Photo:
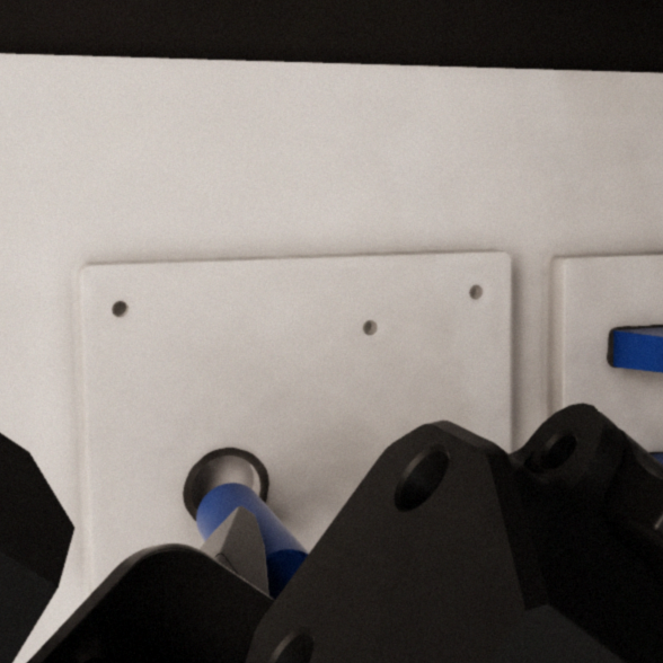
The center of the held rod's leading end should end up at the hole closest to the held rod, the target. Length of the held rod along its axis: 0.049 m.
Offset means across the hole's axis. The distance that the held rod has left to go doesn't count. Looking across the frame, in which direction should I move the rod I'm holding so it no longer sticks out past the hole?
To the right.

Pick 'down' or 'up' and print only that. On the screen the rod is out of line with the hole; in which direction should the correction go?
up

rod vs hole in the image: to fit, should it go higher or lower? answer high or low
high
